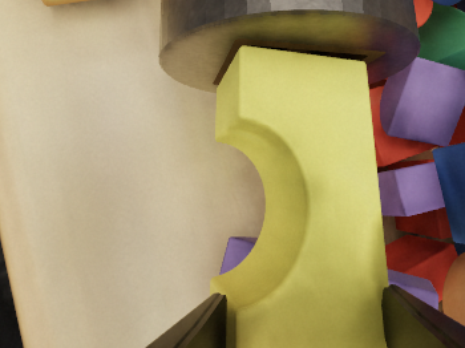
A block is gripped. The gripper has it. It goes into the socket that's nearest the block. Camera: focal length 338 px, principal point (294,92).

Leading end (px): (285,74)
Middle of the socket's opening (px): (290,70)
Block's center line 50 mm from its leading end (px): (290,252)
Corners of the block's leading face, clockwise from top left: (240,42), (367,59), (314,95), (216,87)
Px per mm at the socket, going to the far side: 0.9
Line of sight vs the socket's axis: 72°
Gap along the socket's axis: 3 mm
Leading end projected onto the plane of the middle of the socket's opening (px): (284,64)
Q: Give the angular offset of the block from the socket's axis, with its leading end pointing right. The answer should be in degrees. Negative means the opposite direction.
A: 1
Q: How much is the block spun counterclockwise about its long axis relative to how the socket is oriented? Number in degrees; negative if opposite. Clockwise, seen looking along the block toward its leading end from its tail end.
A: -1
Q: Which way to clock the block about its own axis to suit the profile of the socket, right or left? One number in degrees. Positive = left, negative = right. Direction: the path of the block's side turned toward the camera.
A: 1
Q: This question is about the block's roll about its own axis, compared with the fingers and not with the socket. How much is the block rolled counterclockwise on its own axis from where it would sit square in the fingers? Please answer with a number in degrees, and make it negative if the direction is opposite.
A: -22
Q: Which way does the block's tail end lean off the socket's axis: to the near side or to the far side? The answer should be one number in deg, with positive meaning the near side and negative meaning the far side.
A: 4
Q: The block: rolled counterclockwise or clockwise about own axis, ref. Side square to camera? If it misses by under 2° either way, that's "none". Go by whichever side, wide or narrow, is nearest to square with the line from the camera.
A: Clockwise
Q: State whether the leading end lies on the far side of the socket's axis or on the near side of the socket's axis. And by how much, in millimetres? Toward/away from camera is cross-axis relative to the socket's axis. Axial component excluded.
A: Near side, 6 mm
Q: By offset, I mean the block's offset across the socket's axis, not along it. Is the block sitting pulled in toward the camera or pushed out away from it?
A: Pulled in toward the camera, 6 mm.
